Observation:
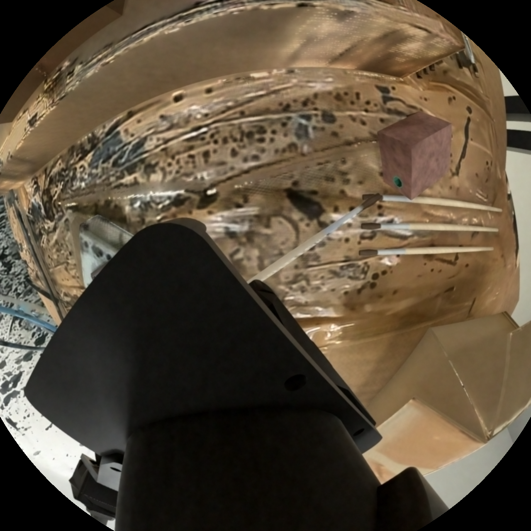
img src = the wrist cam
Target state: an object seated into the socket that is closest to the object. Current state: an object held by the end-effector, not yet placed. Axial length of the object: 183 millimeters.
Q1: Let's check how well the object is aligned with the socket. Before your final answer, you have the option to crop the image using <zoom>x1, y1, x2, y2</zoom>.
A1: <zoom>310, 140, 410, 240</zoom>
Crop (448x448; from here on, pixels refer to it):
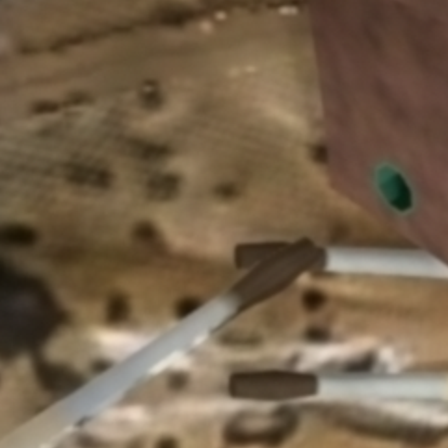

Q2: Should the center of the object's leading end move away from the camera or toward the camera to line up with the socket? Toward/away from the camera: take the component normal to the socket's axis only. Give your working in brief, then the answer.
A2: Leading end at x=310, y=248, socket at x=394, y=189
Gap along the axis ≈ 12.7 mm
Pushed straight in, it lands at x=368, y=209
Its miss has a component of 32.6 px away from the camera
Scale that way ≈ 3.66 px/mm
Offset = 32.6 / 3.66 = 8.9 mm
So: Toward

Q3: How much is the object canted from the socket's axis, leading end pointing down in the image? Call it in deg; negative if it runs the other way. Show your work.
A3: Leading end at x=310, y=248
30 mm back along its center line: x=153, y=357
If it were straight, that would be at x=150, y=355
The difference has a component of 3.6 px down in the image
At about 7.46 px/mm, that's 3.6 / 7.46 = 0.5 mm
Its tail end leans asin(0.5 / 30) = 1° that way, so its leading end points up in the image
So: -1

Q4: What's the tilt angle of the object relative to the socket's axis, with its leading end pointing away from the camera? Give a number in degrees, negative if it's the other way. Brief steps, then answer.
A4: If it were straight, the object would be seen about 61° from end-on
It's seen about 61° from end-on
Its tail end leans 61 - 61 = 0°
So: 0
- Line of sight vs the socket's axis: 55°
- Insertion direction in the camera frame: [0.83, -0.55, -0.13]
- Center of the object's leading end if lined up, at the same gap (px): x=333, y=229
